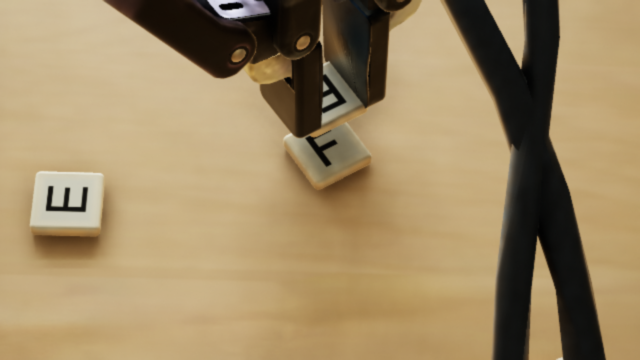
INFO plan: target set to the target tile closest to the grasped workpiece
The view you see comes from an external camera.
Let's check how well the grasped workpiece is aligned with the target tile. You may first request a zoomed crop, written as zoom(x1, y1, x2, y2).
zoom(190, 0, 410, 220)
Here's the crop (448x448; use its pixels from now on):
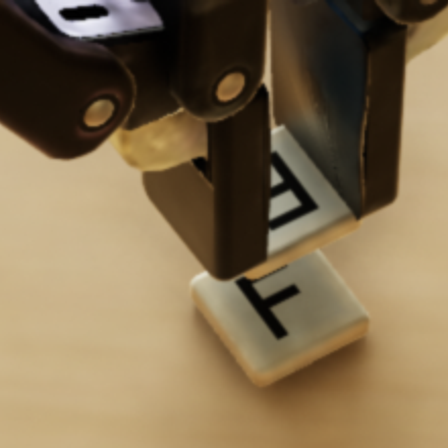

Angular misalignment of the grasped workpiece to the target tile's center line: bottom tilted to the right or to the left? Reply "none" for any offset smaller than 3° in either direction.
none

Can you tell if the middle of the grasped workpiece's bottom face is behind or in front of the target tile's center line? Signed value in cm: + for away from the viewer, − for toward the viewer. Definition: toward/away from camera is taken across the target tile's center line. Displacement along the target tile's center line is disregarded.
1.0

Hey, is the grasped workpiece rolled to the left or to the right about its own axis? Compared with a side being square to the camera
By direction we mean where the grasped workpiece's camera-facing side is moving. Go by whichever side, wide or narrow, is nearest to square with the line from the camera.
Right

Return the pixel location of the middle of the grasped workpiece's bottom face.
(271, 208)

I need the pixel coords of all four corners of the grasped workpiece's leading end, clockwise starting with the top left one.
(177, 188), (292, 133), (365, 229), (249, 286)

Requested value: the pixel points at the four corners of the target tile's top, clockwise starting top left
(185, 277), (301, 220), (375, 317), (259, 377)

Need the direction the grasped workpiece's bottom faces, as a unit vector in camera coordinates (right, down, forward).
[-0.04, 0.54, 0.84]

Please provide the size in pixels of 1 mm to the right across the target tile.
7.3

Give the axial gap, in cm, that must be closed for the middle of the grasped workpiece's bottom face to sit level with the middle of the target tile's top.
0.7 cm

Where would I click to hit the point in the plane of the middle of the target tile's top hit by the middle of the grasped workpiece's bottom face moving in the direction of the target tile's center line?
(269, 237)

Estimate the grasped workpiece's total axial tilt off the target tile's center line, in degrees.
0°
